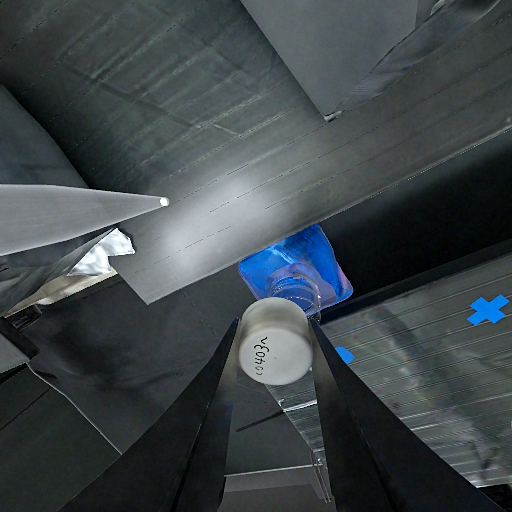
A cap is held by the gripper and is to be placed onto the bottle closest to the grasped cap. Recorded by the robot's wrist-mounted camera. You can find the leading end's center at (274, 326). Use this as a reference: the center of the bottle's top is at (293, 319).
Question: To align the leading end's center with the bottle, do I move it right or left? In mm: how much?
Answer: Right, 12 mm
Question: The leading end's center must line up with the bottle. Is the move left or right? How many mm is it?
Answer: Right, 12 mm
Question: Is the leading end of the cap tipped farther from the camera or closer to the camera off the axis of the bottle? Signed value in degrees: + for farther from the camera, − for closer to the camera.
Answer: +2
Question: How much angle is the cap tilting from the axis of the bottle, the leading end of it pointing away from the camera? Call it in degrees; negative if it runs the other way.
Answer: +2
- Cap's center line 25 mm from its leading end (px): (275, 357)
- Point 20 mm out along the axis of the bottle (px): (294, 342)
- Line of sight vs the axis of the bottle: 37°
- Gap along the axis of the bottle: 7 mm
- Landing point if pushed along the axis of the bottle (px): (274, 319)
